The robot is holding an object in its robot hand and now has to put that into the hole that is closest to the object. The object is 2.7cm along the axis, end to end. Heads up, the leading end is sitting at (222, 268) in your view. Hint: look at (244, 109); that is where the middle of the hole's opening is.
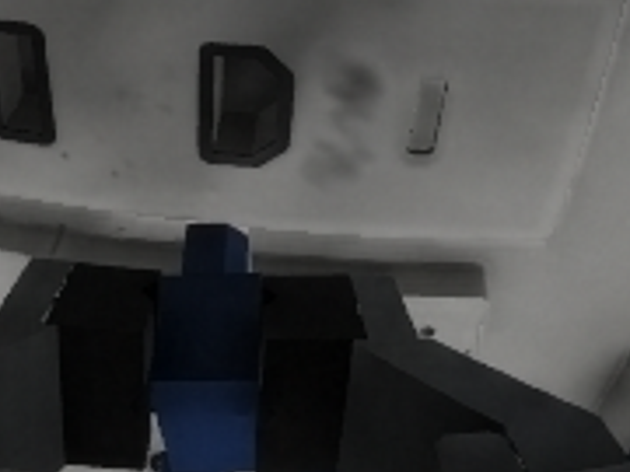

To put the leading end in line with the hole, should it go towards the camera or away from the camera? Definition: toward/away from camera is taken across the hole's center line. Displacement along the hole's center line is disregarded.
towards
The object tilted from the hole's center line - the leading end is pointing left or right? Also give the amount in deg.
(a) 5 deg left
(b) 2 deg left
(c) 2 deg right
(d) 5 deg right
a
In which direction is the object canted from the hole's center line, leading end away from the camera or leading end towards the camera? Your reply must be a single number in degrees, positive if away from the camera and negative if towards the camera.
2
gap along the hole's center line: 22.3 mm
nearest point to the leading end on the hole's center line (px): (226, 208)
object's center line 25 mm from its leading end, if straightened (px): (195, 418)
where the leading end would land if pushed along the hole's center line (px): (240, 166)
